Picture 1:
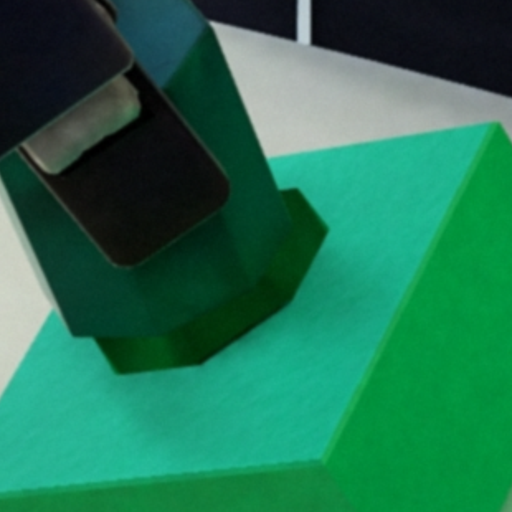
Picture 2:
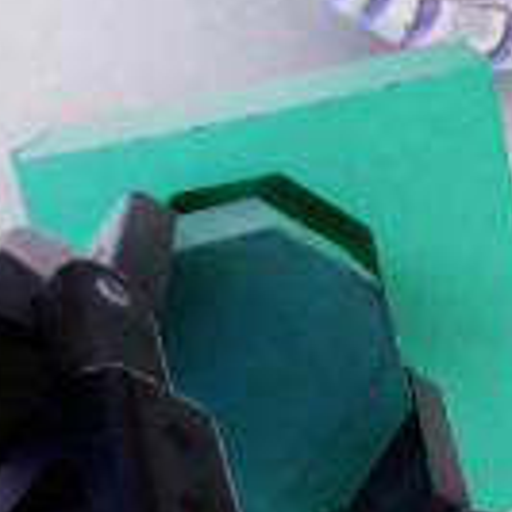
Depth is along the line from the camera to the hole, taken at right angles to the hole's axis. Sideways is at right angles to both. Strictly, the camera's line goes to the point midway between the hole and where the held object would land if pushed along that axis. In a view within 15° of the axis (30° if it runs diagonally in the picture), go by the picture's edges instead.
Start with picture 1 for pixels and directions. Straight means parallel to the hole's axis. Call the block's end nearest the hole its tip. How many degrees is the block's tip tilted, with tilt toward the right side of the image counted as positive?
-9.7°
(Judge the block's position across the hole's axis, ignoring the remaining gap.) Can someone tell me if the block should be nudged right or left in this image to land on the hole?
It should be nudged right.
